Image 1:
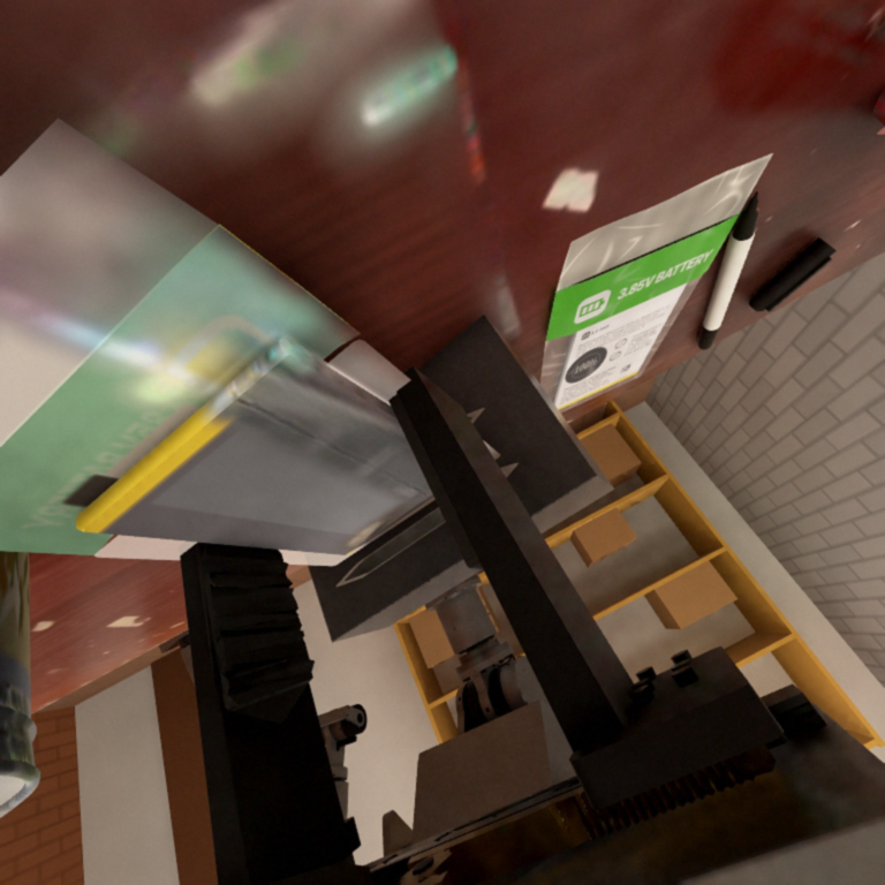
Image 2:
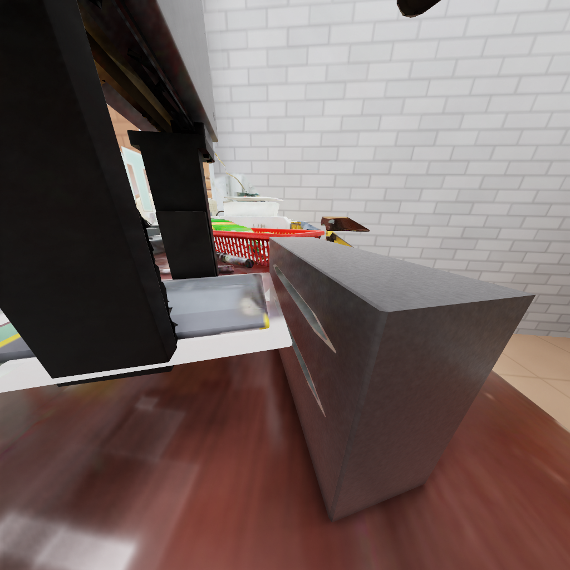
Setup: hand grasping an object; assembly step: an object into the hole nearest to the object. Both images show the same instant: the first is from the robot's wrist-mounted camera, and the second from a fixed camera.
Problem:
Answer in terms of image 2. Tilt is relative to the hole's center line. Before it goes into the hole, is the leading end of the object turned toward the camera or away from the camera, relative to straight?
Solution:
toward

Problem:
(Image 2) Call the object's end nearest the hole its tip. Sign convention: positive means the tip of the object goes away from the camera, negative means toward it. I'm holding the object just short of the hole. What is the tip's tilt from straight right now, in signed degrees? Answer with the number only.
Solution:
-4

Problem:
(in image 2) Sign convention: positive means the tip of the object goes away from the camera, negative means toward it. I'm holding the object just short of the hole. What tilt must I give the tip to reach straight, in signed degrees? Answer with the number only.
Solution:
4

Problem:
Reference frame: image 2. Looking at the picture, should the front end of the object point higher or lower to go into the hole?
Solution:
lower

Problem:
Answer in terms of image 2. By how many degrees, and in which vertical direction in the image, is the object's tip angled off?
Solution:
2° up

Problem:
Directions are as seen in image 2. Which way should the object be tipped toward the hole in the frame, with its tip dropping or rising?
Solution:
dropping

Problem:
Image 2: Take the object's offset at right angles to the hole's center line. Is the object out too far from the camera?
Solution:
Yes

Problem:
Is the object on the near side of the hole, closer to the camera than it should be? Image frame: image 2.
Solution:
No

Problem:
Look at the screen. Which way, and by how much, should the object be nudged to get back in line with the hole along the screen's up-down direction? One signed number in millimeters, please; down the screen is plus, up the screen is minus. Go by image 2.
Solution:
-2.6 mm
